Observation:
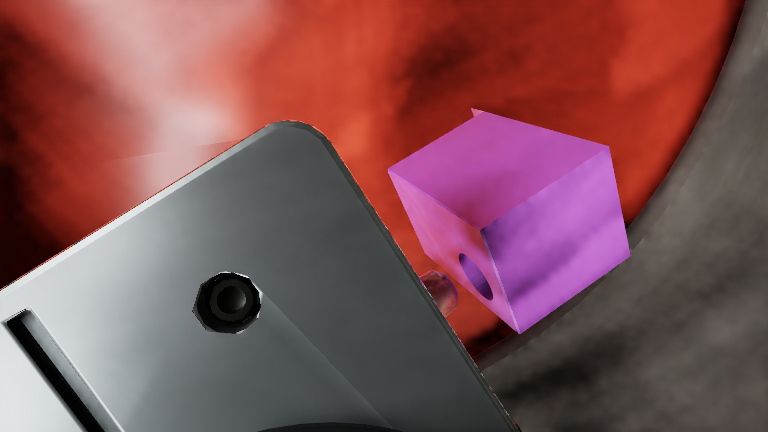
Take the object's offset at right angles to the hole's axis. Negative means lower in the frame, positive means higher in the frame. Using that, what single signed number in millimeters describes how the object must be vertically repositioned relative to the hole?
-2.2 mm
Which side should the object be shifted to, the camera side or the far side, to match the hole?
The far side, 2.1 mm.
